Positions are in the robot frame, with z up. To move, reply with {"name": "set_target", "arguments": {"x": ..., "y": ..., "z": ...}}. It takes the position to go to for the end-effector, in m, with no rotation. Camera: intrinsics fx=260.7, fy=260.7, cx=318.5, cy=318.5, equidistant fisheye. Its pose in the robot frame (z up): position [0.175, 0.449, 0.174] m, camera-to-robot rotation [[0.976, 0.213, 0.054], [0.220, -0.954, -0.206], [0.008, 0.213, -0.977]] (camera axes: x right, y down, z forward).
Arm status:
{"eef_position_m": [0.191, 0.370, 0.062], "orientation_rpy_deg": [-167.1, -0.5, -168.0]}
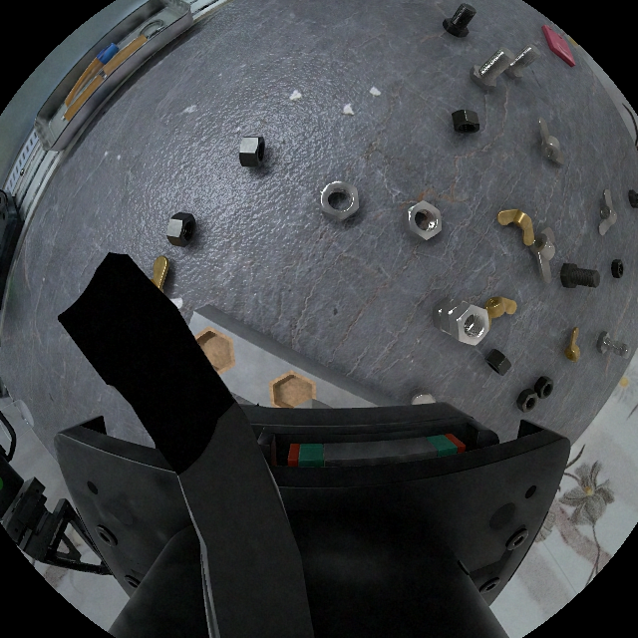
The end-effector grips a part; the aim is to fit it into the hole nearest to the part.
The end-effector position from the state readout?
[0.191, 0.370, 0.062]

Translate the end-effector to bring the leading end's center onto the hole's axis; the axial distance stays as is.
{"name": "set_target", "arguments": {"x": 0.178, "y": 0.366, "z": 0.062}}
